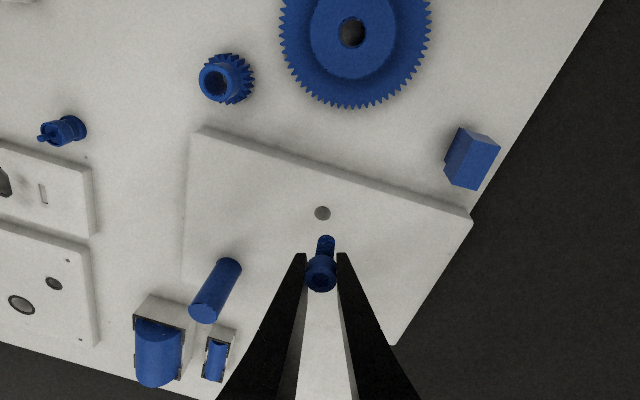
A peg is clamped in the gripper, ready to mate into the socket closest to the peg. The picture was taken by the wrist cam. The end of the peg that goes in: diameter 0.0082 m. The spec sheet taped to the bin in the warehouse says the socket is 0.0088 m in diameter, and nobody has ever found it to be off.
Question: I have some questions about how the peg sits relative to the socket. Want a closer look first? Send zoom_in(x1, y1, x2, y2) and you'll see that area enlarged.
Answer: zoom_in(260, 170, 390, 300)
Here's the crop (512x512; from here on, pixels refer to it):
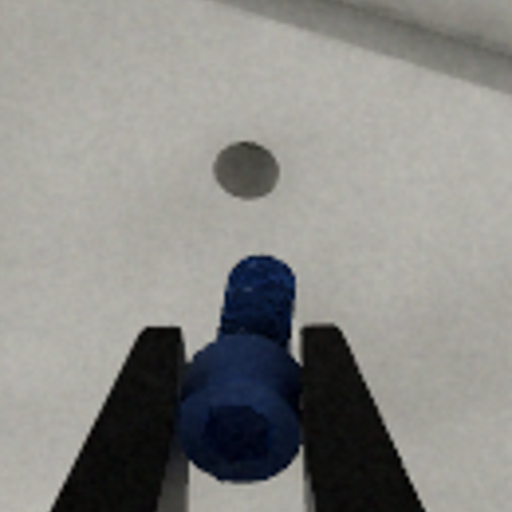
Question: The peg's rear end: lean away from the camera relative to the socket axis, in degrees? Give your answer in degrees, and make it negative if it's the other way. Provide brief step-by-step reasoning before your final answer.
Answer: If it were straight, the peg would be seen about 36° from end-on
It's seen about 31° from end-on
Its rear end leans 36 - 31 = 5° nearer to the camera, so its leading end points further from the camera
So: -5
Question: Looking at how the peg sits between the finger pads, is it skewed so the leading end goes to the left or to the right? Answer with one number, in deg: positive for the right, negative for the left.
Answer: 4
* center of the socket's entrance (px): (246, 171)
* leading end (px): (262, 281)
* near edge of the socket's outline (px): (252, 143)
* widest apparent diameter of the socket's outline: 65 px
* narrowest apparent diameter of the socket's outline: 55 px
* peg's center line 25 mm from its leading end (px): (242, 409)
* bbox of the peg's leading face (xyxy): [228, 251, 296, 310]
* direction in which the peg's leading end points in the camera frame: [0.10, -0.39, 0.92]
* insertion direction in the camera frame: [0.12, -0.47, 0.87]
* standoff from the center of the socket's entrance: 24.0 mm
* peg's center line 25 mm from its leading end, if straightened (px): (236, 426)
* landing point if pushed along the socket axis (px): (280, 178)
